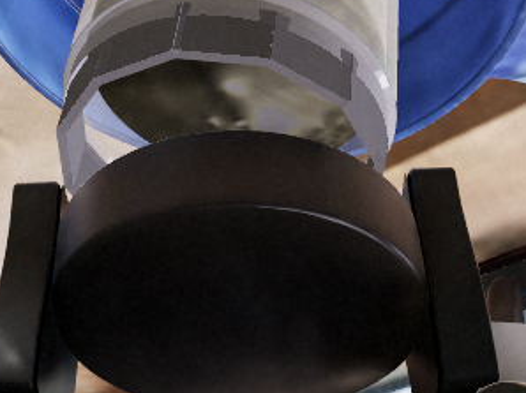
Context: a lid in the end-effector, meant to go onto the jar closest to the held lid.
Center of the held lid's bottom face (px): [236, 253]
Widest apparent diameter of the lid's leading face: 360 px
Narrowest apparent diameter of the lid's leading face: 225 px
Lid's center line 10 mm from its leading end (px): [237, 307]
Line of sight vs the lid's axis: 50°
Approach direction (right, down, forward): [0.15, -0.80, 0.59]
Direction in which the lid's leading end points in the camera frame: [0.02, -0.78, 0.62]
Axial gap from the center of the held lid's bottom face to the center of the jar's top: 4.2 mm
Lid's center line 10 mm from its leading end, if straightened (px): [228, 308]
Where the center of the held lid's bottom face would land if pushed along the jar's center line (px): [239, 230]
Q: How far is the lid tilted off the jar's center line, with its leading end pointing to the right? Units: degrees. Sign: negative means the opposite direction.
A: -7
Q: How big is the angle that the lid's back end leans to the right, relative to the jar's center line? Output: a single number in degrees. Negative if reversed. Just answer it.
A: 7
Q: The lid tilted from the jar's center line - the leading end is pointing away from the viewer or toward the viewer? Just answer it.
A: Away
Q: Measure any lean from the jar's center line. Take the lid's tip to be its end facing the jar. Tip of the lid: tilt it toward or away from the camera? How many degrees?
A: Toward, 3°
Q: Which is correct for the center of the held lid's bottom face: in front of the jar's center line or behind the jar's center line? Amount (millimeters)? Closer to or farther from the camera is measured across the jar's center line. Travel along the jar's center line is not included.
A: 11.4 mm behind
